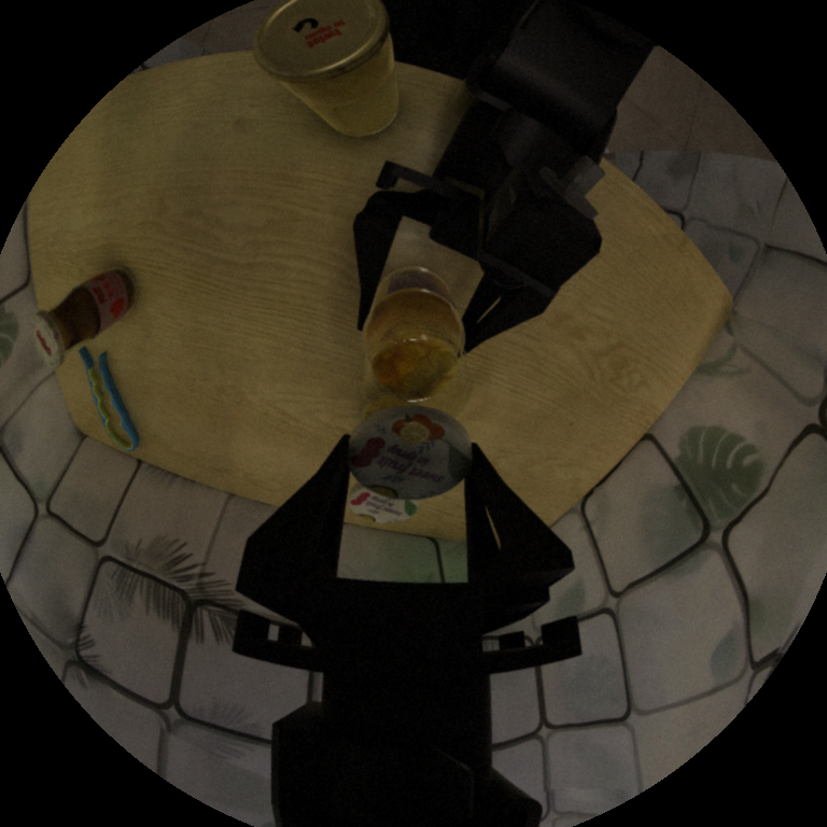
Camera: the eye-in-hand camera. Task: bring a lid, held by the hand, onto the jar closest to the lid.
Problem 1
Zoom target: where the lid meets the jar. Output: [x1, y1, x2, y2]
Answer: [300, 260, 560, 520]
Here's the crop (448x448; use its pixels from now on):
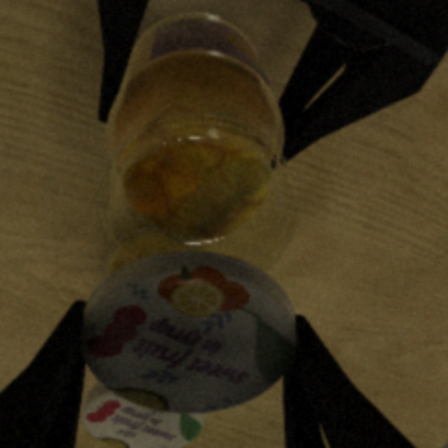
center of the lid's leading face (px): (188, 332)
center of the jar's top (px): (198, 224)
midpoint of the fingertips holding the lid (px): (188, 322)
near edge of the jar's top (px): (197, 132)
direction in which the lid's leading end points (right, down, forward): [-0.01, -0.64, 0.77]
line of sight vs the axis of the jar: 35°
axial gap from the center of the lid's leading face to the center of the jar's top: 13.9 mm
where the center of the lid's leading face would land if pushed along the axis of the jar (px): (188, 298)
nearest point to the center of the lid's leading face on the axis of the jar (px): (199, 257)
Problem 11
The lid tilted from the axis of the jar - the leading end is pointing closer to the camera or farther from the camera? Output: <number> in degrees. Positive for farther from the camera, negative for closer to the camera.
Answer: -1
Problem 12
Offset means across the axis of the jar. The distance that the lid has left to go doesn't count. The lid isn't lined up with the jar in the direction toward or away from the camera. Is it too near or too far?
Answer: Too far
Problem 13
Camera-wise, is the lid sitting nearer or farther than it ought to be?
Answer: farther
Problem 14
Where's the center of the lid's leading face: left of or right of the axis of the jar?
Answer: left
